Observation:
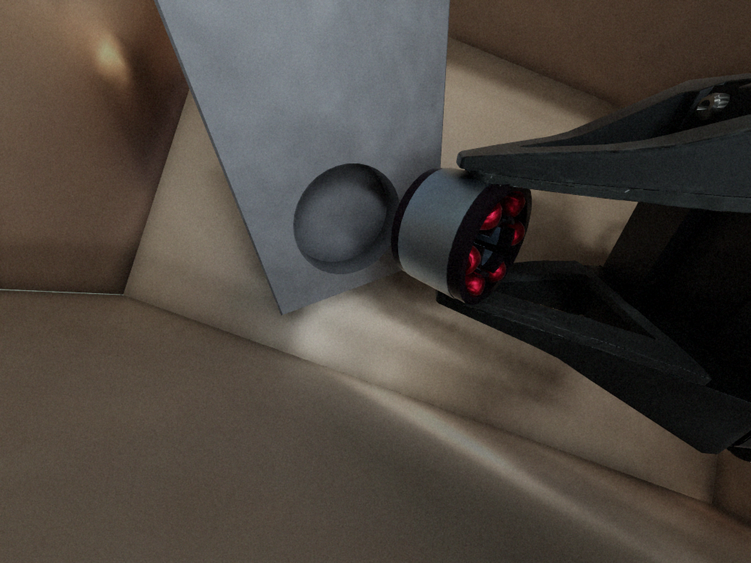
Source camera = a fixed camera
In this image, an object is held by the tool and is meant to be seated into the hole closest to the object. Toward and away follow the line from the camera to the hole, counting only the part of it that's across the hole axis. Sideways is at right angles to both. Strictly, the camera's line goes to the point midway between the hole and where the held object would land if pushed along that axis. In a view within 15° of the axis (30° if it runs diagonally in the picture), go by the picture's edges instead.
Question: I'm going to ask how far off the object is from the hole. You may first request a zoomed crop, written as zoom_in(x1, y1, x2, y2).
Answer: zoom_in(190, 50, 530, 390)
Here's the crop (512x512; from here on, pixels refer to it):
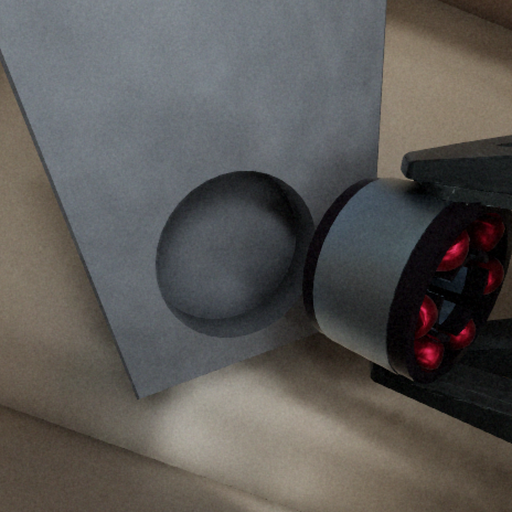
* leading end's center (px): (359, 262)
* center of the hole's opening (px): (242, 262)
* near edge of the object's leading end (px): (319, 222)
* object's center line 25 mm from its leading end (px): (468, 300)
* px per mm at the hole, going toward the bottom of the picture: 4.3
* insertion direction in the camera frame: [-0.45, -0.51, 0.73]
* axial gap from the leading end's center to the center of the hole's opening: 17 mm
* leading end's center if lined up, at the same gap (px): (274, 291)
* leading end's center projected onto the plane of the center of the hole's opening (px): (319, 238)
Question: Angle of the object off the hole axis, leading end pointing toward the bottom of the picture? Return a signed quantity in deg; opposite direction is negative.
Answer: 11
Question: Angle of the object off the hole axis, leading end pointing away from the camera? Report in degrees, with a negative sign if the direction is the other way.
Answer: -10
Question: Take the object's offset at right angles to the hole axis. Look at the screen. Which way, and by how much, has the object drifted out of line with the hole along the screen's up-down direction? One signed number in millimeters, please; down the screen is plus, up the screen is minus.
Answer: -15 mm
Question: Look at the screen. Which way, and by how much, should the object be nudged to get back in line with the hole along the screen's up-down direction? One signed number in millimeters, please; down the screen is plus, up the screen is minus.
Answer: +15 mm
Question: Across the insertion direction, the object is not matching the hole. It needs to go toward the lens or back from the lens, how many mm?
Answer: Toward the lens, 14 mm.
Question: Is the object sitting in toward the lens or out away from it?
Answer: out
